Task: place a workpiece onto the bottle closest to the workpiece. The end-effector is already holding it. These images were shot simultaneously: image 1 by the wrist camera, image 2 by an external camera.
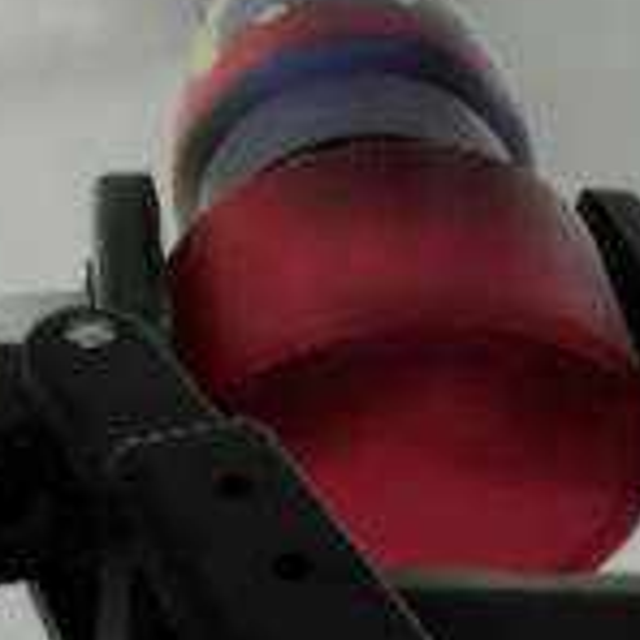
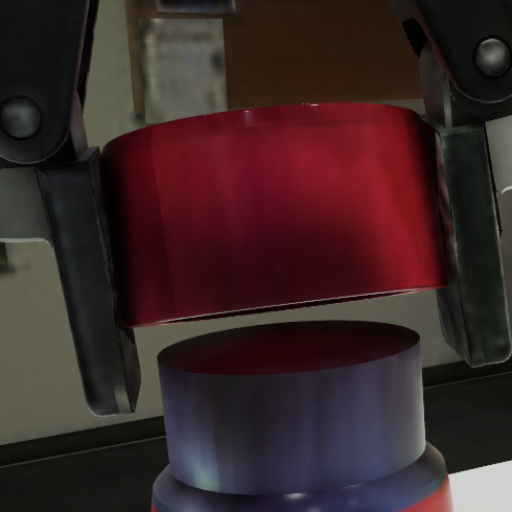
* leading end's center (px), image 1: [371, 314]
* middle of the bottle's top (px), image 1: [368, 289]
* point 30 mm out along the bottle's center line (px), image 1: [396, 447]
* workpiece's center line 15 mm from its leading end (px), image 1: [388, 411]
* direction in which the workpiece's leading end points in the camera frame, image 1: [0.01, -0.59, 0.80]
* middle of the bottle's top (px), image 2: [290, 344]
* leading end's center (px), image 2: [288, 307]
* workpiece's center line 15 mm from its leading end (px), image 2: [275, 212]
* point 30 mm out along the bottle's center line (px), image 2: [274, 153]
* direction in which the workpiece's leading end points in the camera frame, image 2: [0.13, 0.99, 0.08]
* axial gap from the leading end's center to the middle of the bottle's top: 6 mm
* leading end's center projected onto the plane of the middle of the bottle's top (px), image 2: [291, 345]
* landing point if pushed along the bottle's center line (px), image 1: [367, 286]
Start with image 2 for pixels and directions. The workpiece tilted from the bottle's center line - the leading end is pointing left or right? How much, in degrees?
3° right
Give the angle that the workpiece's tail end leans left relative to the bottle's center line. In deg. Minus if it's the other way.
3
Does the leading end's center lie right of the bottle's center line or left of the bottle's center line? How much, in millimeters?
0 mm
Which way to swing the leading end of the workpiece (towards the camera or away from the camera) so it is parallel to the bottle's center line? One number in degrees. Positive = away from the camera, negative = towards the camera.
10
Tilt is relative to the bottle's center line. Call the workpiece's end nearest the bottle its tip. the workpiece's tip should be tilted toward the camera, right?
no
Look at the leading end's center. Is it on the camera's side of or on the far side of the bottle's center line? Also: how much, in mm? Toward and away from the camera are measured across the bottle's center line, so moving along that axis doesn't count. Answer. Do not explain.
0 mm
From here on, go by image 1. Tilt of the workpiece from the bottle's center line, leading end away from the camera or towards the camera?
towards
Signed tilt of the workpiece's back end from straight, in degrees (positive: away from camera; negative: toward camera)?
+11°
